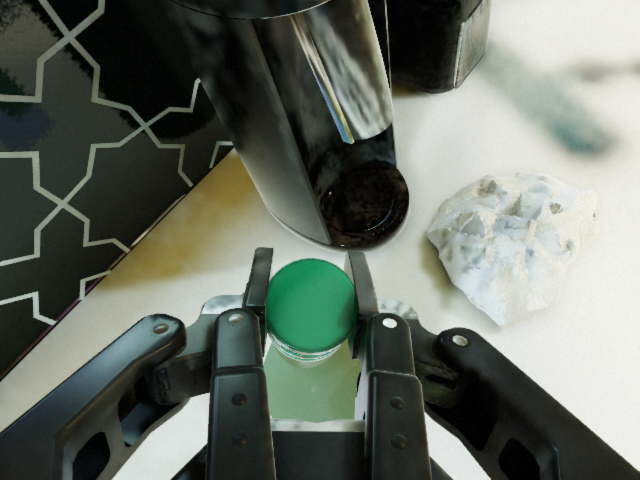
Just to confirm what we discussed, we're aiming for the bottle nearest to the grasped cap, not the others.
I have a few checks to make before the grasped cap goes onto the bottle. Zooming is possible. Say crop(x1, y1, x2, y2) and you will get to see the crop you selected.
crop(220, 220, 400, 400)
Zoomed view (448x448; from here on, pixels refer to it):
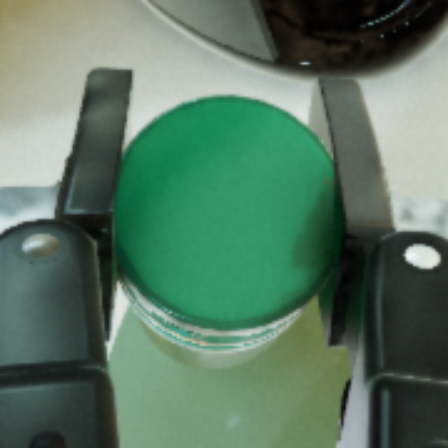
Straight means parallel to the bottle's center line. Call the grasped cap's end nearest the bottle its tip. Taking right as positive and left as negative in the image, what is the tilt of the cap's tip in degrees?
-15°
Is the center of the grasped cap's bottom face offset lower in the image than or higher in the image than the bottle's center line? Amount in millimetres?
Higher, 4.4 mm
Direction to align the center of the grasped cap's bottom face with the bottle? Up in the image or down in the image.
Down
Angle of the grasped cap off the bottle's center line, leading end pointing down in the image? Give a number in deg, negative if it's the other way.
-4
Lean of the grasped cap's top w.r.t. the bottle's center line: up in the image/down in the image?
Down
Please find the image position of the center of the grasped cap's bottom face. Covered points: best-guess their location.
[218, 246]
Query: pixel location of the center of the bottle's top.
[215, 283]
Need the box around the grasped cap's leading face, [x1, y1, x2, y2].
[114, 147, 321, 353]
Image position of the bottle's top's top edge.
[216, 203]
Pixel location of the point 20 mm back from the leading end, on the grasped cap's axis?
[227, 211]
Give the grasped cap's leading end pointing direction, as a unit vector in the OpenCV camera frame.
[-0.08, 0.40, 0.91]
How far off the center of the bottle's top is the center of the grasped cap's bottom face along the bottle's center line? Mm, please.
4.4 mm
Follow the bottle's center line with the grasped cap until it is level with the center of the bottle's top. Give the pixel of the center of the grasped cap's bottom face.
[224, 254]
